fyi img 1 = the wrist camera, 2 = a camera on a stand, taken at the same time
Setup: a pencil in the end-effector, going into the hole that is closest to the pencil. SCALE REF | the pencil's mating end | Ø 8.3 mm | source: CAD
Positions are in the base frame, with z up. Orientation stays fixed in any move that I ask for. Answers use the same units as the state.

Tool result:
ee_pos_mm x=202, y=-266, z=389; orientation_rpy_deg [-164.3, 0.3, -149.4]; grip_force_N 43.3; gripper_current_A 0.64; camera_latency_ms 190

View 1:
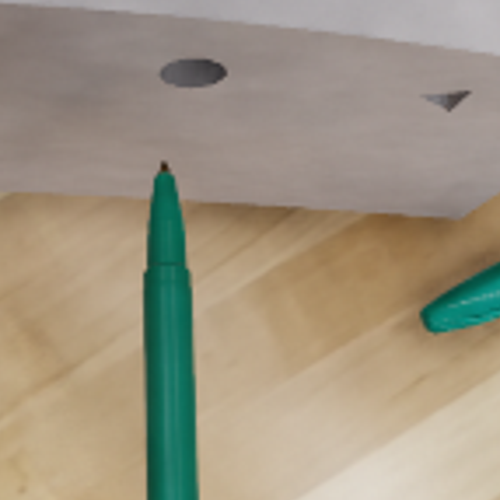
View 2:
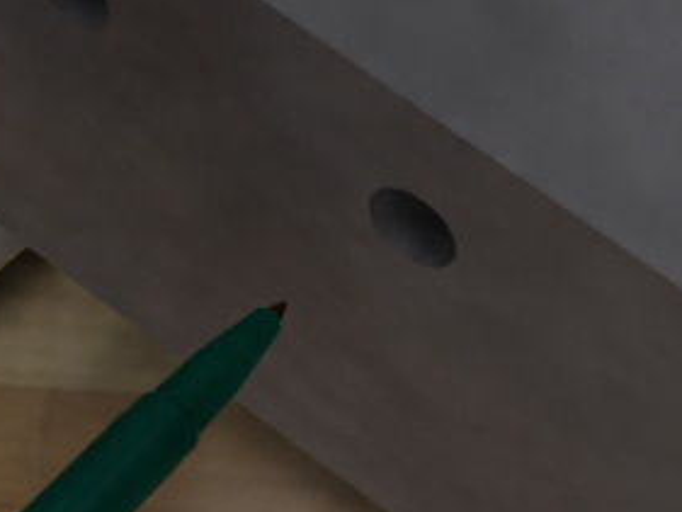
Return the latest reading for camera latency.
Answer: 190 ms

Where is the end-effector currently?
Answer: x=202, y=-266, z=389
